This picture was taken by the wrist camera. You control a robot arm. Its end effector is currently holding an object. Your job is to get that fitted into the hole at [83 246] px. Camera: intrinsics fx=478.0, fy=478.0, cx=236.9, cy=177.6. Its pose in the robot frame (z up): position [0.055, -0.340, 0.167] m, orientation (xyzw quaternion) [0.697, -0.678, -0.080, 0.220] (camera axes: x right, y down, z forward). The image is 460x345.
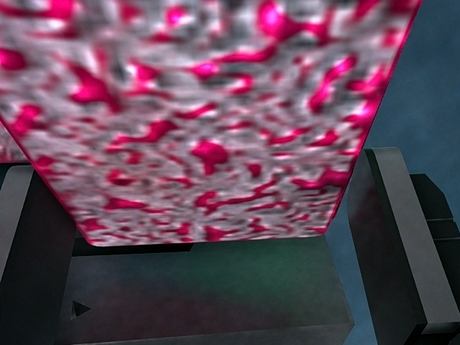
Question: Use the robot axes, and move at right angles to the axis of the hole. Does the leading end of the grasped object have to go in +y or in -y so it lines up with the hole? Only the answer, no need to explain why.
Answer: +y

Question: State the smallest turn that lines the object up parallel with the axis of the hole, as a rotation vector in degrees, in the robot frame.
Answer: [4, 14, -9]

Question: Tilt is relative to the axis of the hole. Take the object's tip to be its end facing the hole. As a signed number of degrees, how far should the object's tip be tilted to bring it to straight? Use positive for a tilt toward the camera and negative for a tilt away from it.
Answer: +15°

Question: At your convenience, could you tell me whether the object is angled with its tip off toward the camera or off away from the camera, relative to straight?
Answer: Away

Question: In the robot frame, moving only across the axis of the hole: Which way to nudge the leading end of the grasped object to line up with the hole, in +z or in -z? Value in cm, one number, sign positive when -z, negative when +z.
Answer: 0.7

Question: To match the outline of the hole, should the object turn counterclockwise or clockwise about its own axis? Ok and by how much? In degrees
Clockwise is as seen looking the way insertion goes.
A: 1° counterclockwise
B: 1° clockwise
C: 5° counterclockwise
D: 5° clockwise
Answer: C

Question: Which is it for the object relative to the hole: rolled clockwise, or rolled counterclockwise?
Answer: clockwise

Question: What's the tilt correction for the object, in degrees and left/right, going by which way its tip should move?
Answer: 10° left

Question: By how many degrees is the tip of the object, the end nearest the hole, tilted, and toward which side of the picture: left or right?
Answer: 10° to the right

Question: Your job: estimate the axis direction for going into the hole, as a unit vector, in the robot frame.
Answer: [-0.93, 0.00, -0.36]

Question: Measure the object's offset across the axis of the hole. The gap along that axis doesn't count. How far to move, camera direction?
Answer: 7 mm away from the camera.

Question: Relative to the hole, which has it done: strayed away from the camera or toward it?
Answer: toward
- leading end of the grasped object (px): (215, 234)
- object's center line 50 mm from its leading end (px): (201, 117)
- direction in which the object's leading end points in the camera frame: [0.01, 0.49, 0.87]
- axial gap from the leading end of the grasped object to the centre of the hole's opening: 1.3 cm
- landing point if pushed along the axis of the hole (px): (210, 263)
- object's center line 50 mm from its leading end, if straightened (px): (241, 66)
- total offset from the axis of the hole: 3.5 cm
